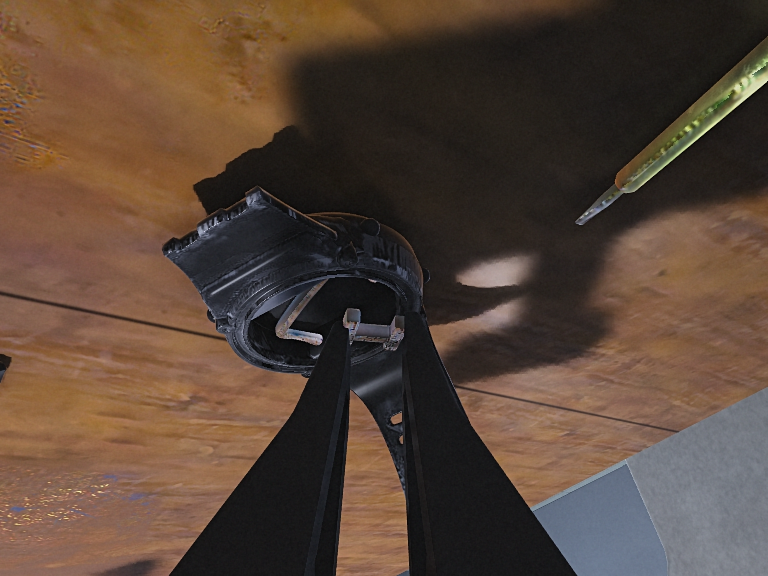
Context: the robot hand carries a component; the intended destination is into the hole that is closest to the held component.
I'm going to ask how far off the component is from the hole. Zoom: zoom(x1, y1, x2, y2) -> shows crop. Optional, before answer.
zoom(190, 60, 610, 480)
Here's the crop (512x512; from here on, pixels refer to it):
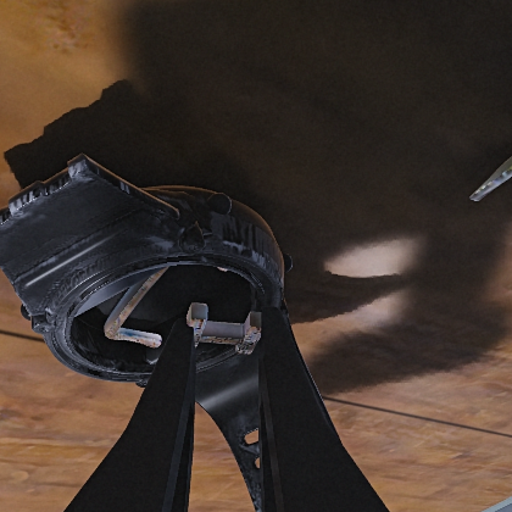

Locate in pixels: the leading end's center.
[222, 321]

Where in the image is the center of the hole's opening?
[167, 322]

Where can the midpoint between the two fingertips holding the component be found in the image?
[227, 331]

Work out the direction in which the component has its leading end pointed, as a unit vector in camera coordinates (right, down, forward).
[0.01, -0.87, 0.49]

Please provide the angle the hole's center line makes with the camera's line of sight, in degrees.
58 degrees

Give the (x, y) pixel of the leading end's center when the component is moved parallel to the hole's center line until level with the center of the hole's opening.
[219, 307]

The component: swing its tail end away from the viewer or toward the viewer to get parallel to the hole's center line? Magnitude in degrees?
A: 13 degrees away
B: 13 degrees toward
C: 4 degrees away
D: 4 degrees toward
D

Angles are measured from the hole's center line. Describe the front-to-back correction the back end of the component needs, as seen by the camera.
Leaning toward the camera

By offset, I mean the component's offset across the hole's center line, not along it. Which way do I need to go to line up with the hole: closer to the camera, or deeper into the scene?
Deeper into the scene.

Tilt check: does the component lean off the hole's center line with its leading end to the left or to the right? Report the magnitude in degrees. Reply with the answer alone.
Right, 13 degrees

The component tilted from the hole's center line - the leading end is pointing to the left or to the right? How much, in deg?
Right, 13 degrees

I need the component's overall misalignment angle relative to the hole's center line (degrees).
14 degrees
